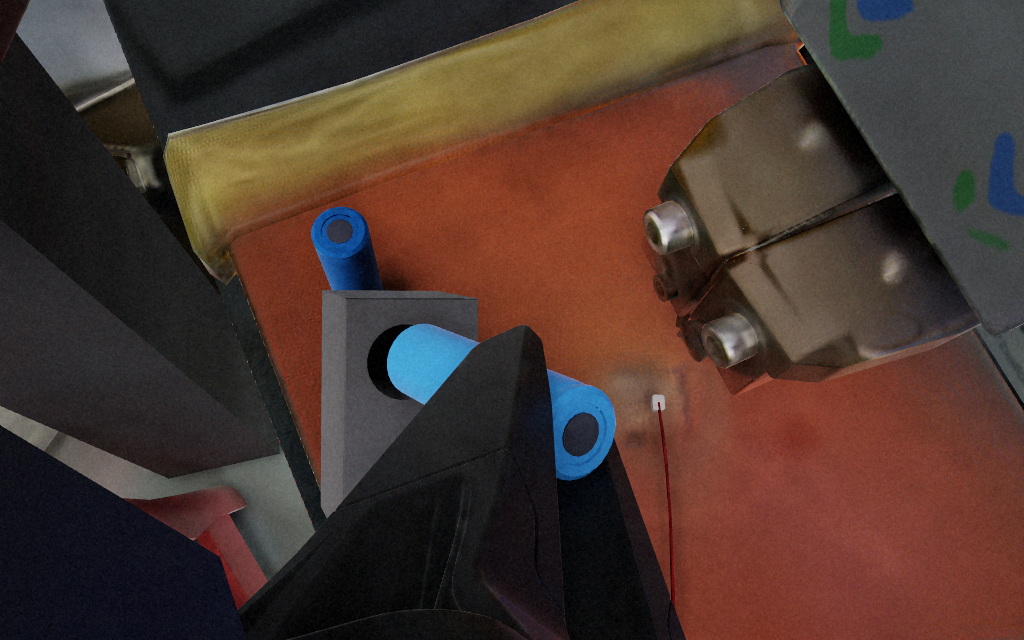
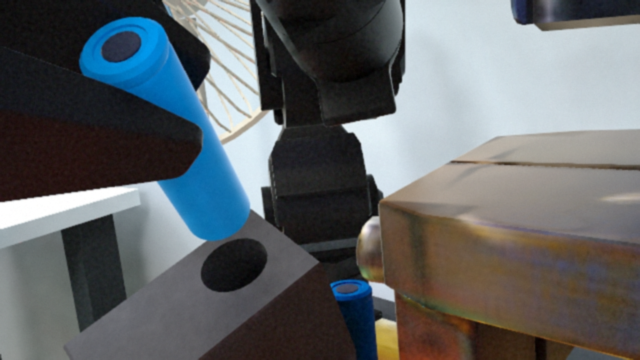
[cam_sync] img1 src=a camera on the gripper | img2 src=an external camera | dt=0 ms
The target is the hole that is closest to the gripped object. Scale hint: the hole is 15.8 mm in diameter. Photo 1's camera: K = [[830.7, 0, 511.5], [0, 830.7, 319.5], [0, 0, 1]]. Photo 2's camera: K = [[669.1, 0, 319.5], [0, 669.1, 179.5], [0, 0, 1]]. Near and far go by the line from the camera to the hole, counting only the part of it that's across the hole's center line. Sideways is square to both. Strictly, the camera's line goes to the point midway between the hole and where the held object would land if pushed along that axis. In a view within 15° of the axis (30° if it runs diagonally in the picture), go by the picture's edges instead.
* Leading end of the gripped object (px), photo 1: (418, 358)
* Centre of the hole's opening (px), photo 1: (405, 362)
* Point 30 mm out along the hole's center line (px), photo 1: (445, 384)
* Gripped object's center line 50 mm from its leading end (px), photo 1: (582, 435)
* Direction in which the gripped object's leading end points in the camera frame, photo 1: [-0.56, -0.18, 0.81]
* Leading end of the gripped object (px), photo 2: (219, 213)
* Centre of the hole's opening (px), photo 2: (233, 264)
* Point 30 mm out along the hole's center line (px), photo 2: (182, 164)
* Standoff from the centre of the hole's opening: 13.7 mm
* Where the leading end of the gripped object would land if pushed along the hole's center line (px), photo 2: (240, 256)
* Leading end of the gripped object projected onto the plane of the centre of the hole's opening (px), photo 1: (401, 350)
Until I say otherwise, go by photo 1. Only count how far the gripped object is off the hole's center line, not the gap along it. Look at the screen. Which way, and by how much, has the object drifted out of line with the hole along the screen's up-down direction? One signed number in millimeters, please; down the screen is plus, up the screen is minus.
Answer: -1.8 mm
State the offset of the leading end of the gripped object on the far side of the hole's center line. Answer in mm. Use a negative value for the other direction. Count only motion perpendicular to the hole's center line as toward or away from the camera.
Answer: -1.8
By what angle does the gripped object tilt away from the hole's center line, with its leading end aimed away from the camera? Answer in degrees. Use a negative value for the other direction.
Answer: -15
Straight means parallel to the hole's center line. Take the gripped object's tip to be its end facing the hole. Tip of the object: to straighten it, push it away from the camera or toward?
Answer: Away
